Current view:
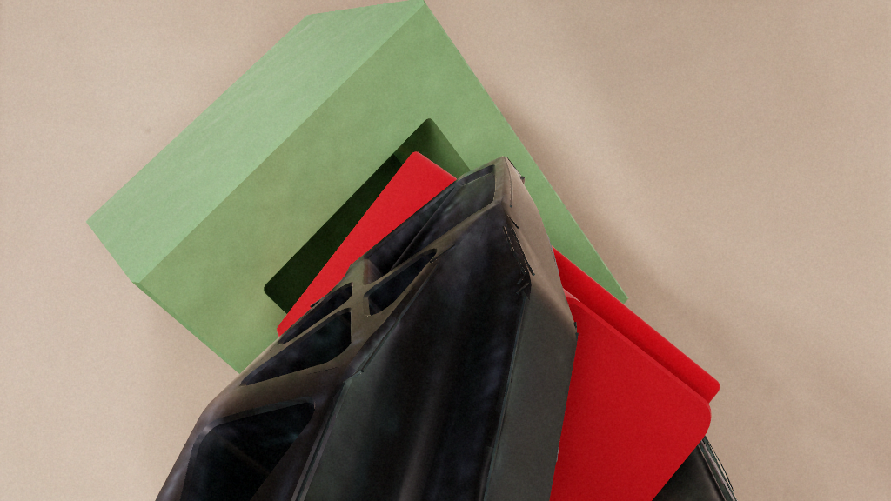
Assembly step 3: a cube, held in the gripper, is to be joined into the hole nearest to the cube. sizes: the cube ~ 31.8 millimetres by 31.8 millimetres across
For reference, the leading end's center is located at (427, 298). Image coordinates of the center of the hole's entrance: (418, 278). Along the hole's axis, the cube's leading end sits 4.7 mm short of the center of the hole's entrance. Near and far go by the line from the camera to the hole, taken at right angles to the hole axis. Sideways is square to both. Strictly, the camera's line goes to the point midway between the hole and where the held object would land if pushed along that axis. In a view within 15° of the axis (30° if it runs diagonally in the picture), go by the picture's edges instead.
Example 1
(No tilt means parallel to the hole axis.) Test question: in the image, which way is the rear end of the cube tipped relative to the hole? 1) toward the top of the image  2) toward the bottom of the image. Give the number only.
2
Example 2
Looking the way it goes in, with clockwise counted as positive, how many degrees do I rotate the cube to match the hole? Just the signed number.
+11.8
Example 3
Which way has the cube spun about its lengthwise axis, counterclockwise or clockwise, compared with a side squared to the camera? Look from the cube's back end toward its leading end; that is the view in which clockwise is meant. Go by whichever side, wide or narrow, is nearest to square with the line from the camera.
counterclockwise
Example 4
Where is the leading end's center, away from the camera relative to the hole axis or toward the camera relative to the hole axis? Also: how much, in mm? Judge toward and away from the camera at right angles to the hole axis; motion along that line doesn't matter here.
0.1 mm toward
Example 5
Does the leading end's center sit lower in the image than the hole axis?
yes
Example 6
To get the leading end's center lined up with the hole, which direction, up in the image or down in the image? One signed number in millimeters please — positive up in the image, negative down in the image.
2.0
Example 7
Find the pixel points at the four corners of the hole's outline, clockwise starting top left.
(429, 115), (545, 270), (408, 429), (260, 289)
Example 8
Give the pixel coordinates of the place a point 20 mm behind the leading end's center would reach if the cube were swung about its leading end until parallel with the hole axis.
(506, 338)
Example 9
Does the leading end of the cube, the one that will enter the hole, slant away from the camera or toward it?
away
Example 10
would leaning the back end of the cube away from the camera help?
yes
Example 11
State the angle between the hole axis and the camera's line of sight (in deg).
32.5
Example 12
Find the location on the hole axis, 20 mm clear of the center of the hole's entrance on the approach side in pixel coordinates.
(492, 314)
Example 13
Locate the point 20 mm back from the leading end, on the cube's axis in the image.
(477, 358)
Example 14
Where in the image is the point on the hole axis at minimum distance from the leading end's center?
(434, 286)
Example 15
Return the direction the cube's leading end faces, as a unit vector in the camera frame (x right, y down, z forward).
[-0.33, -0.32, 0.89]
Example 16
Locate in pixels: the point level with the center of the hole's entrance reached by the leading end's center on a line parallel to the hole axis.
(412, 290)
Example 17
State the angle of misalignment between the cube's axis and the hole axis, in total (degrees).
12.9
